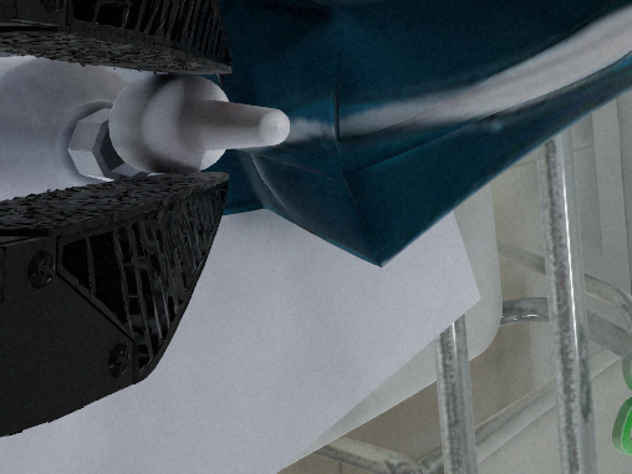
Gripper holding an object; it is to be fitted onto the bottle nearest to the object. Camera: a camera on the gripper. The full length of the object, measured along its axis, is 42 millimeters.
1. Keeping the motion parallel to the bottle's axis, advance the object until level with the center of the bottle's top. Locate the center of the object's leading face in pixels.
[146, 122]
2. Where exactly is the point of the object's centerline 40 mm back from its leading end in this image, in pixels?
[269, 126]
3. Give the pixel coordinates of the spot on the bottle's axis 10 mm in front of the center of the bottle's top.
[153, 149]
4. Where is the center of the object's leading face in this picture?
[154, 123]
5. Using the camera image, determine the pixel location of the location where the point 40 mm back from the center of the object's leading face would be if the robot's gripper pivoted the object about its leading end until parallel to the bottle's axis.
[266, 128]
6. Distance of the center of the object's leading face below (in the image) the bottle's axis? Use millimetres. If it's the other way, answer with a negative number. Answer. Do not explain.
-5
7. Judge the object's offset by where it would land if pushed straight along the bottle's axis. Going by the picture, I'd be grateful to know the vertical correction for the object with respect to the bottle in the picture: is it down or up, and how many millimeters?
Down, 5 mm
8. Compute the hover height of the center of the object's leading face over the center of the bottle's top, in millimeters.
4 mm
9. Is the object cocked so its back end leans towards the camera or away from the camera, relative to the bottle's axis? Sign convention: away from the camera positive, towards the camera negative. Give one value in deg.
1
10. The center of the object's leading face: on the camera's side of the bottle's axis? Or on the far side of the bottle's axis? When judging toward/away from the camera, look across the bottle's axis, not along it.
far side
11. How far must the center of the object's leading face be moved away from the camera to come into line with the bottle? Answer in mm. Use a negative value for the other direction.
-3
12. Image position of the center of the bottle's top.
[129, 146]
